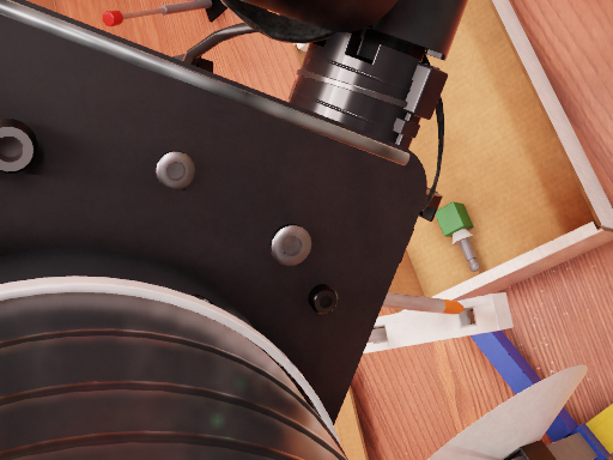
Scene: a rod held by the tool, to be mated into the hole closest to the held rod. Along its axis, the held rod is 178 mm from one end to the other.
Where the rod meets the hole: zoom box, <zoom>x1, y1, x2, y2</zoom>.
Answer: <zoom>380, 230, 500, 350</zoom>
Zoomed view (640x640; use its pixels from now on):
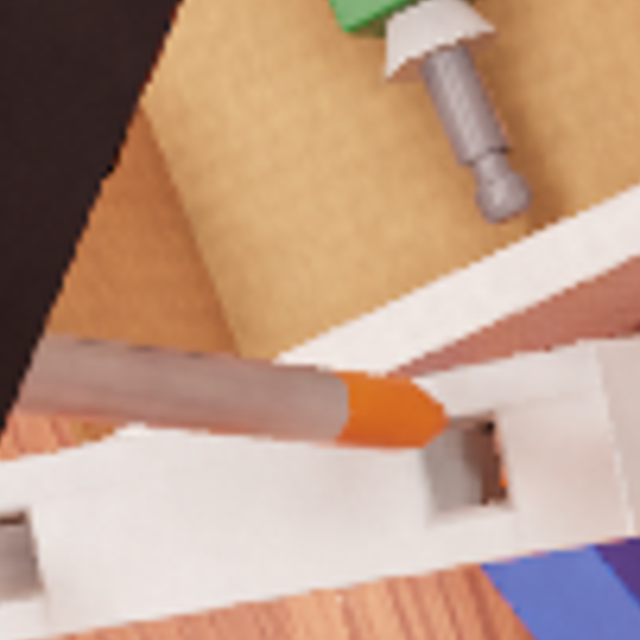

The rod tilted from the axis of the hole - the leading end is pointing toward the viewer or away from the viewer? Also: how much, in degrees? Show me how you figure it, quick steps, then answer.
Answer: Leading end at (434, 419)
30 mm back along its center line: (177, 389)
If it were straight, that would be at (233, 433)
The difference has a component of 55.6 px away from the viewer
At about 13.51 px/mm, that's 55.6 / 13.51 = 4.1 mm
Its back end leans asin(4.1 / 30) = 8° that way, so its leading end points toward the viewer
Final answer: toward, 8°

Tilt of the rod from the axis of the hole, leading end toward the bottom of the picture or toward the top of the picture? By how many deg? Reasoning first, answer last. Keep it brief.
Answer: Leading end at (434, 419)
30 mm back along its center line: (177, 389)
If it were straight, that would be at (233, 433)
The difference has a component of 48.4 px toward the top of the picture
At about 15.49 px/mm, that's 48.4 / 15.49 = 3.1 mm
Its back end leans asin(3.1 / 30) = 6° that way, so its leading end points toward the bottom of the picture
Final answer: down, 6°
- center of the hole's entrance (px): (460, 469)
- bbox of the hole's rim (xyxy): [411, 417, 509, 520]
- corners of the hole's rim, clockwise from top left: (411, 433), (491, 417), (509, 505), (429, 520)
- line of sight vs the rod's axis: 34°
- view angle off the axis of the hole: 25°
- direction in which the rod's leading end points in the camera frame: [0.71, 0.14, 0.69]
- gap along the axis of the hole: 4.3 mm
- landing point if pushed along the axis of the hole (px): (460, 417)
